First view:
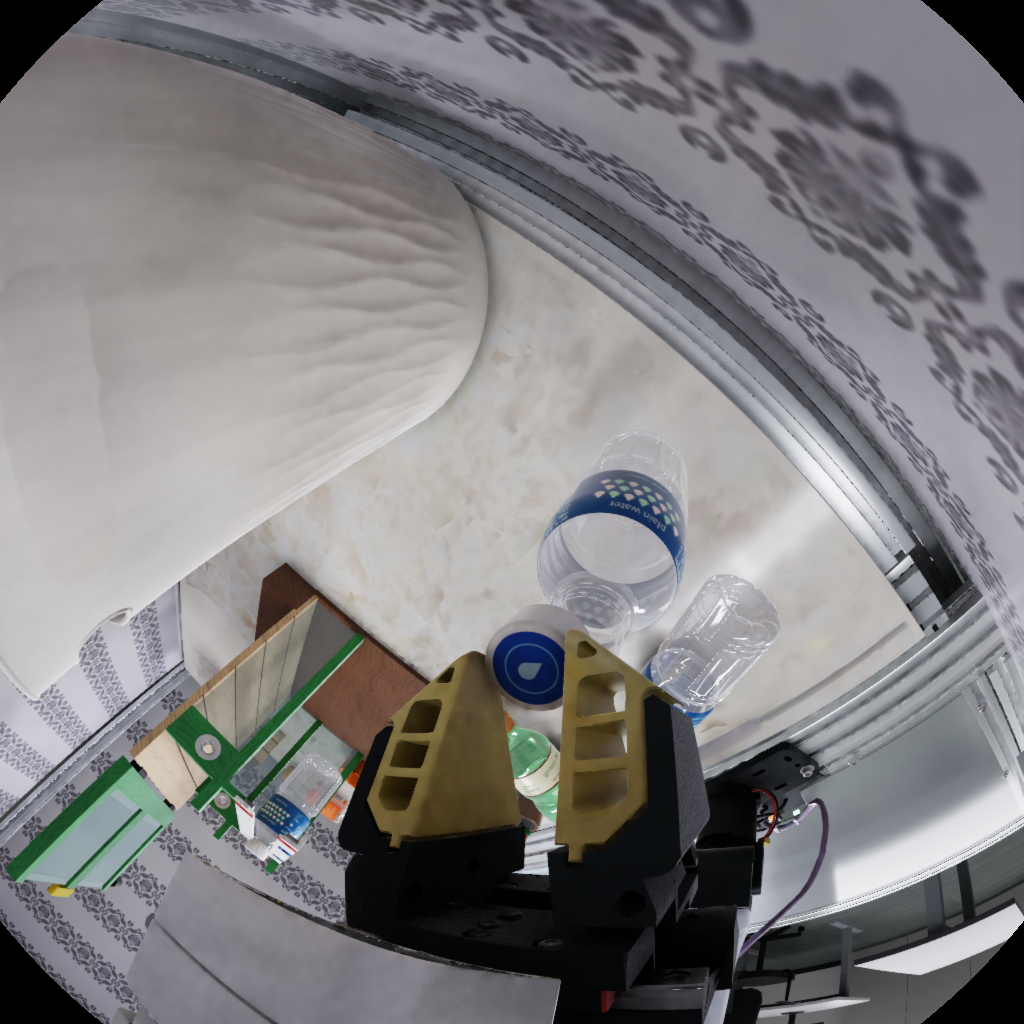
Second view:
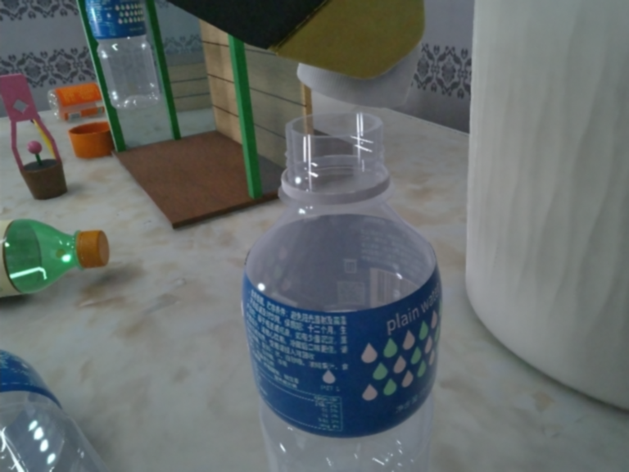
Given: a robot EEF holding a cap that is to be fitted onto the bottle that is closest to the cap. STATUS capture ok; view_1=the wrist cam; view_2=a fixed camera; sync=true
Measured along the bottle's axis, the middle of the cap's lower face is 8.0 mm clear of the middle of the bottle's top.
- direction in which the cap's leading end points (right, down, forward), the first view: [0.36, -0.13, 0.92]
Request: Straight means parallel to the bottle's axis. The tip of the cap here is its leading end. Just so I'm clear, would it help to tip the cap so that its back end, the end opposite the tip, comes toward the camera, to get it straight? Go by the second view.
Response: No
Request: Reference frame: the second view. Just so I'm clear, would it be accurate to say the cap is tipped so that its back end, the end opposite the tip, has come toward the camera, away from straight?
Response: Yes
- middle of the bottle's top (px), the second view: (333, 123)
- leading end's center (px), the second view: (352, 85)
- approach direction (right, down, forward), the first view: [0.36, -0.40, 0.84]
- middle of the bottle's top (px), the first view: (581, 643)
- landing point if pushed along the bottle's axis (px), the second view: (352, 114)
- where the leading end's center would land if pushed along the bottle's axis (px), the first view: (553, 633)
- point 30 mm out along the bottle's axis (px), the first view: (555, 709)
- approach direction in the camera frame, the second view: [0.06, 0.88, 0.47]
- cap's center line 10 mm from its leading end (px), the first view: (536, 661)
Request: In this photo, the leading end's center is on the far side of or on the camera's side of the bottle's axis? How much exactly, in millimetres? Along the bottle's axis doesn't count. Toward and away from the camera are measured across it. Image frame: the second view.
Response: 8.3 mm to the far side
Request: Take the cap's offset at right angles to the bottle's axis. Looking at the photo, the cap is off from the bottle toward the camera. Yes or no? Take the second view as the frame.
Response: No
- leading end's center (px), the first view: (546, 648)
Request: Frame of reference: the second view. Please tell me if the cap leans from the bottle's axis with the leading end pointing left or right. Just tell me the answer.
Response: left
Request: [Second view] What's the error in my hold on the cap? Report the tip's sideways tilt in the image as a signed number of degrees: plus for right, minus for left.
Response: -16°
